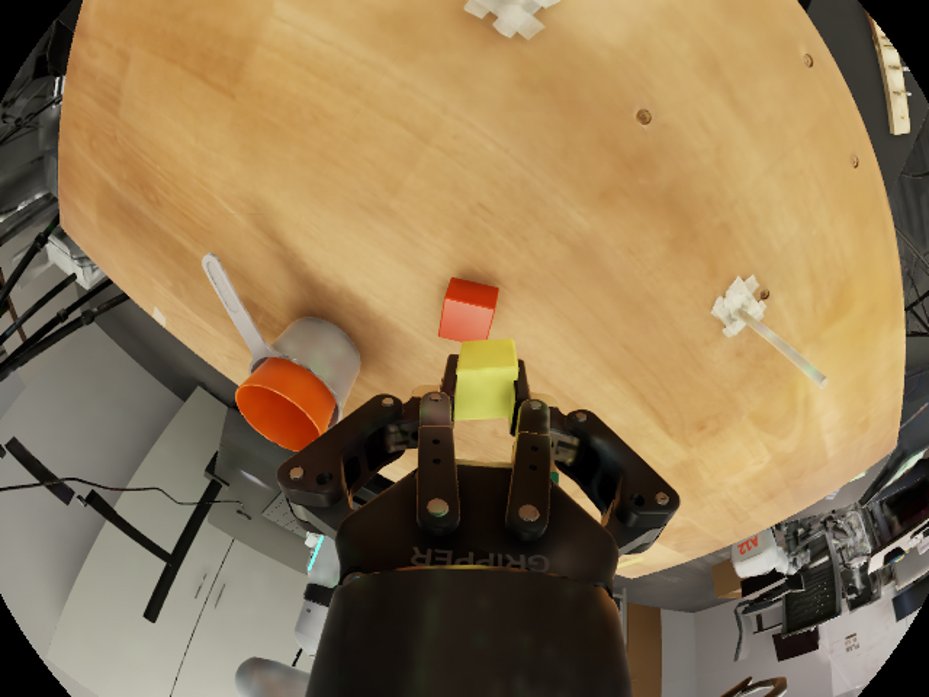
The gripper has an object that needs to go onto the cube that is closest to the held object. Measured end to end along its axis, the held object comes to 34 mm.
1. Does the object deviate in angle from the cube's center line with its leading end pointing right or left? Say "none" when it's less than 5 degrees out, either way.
none

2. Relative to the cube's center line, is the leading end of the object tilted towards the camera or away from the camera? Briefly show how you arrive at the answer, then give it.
If it were straight, the object would be seen about 42° from end-on
It's seen about 26° from end-on
Its tail end leans 42 - 26 = 16° towards the camera, so its leading end points away from the camera
So: Away

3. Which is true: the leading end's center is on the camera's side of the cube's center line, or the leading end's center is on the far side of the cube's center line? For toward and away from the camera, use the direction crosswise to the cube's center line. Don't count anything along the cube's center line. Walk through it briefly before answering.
Leading end at [484, 362], cube at [465, 323]
Gap along the axis ≈ 37.9 mm
Pushed straight on, it lands at [491, 323]
Its miss has a component of 6.2 px towards the camera
Scale that way ≈ 1.27 px/mm
Offset = 6.2 / 1.27 = 4.9 mm
So: Camera's side

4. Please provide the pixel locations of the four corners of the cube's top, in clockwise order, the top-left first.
[443, 297], [495, 309], [485, 348], [437, 337]

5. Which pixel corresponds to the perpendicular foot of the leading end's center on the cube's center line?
[454, 362]
